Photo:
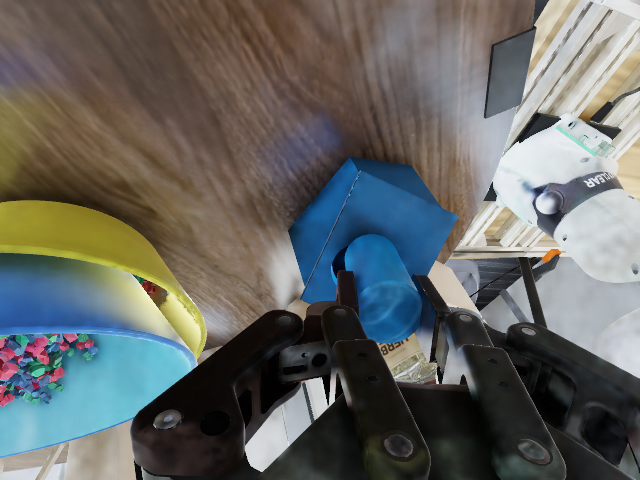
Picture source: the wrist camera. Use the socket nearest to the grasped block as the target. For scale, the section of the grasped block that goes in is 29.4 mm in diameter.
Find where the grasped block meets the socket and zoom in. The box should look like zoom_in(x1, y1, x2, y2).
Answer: zoom_in(270, 190, 430, 350)
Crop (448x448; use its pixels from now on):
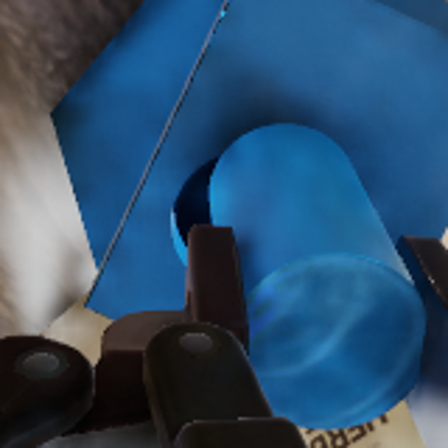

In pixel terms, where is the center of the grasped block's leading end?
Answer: [282, 192]

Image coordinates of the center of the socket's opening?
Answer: [245, 224]

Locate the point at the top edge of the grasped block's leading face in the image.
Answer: [285, 122]

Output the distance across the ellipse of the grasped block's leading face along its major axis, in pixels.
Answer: 147

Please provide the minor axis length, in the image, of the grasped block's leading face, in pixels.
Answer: 134

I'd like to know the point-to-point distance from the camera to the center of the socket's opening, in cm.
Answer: 21.4 cm

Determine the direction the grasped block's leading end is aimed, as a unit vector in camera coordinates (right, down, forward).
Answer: [0.01, -0.32, 0.95]

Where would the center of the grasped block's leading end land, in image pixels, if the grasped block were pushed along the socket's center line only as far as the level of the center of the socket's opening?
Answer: [280, 187]

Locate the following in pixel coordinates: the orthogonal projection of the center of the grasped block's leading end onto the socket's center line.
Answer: [246, 230]

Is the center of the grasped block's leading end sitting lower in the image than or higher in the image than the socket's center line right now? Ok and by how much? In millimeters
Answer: 8 mm higher

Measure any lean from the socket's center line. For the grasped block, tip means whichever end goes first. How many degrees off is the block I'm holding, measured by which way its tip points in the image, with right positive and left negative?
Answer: -3°

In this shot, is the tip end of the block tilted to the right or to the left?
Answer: It's tilted to the left.

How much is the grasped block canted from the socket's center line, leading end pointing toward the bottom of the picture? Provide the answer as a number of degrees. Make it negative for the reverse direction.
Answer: -11

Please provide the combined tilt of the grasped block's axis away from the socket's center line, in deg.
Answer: 11
